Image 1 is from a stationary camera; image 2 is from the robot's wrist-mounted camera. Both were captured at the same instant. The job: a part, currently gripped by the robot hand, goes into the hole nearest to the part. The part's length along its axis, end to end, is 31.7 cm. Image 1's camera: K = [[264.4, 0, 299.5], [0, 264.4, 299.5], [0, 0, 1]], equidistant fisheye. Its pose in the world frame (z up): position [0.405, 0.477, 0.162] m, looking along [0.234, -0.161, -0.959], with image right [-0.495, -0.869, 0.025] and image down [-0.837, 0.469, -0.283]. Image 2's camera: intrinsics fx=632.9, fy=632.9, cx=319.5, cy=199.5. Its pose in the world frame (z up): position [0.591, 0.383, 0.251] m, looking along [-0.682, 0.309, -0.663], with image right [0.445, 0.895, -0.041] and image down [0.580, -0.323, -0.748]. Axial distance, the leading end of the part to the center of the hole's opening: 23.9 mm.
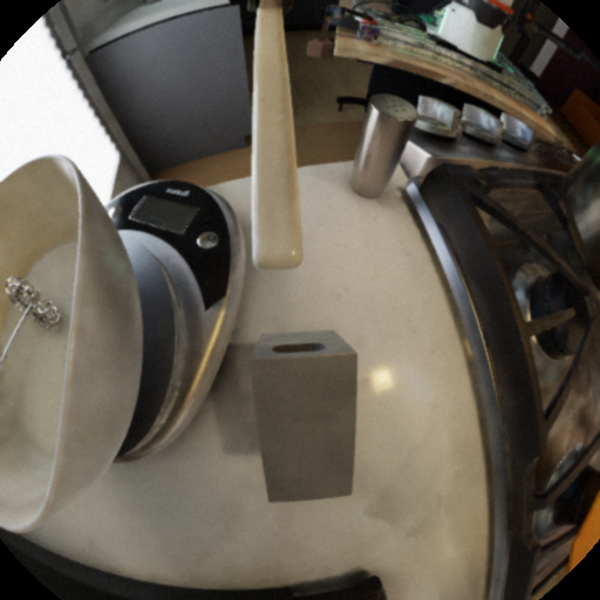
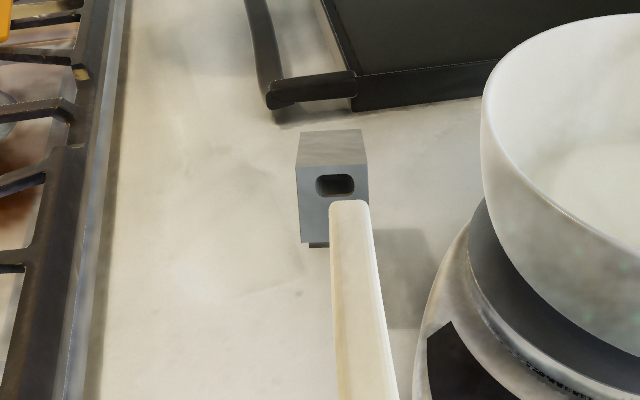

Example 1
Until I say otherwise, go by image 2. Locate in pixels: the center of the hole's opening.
(334, 185)

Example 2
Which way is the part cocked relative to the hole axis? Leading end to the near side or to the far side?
Near side

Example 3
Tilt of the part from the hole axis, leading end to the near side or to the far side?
Near side

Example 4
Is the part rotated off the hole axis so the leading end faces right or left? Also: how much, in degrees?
0.7 deg left

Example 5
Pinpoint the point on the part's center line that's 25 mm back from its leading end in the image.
(352, 243)

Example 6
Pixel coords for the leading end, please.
(348, 206)

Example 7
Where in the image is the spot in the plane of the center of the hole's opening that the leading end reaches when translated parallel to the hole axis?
(346, 185)

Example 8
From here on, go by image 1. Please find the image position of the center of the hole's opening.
(298, 347)

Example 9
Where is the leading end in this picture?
(278, 269)

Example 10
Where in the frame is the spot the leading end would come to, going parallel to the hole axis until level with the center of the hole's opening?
(282, 348)

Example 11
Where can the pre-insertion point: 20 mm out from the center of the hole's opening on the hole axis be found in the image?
(295, 282)

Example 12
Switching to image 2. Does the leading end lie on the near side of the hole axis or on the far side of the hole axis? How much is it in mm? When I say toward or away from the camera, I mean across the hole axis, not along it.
0.0 mm

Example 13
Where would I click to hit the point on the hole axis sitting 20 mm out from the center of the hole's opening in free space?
(335, 203)

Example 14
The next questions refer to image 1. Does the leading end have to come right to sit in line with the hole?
Yes

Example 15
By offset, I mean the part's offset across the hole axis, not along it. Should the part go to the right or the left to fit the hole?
It should go to the right.
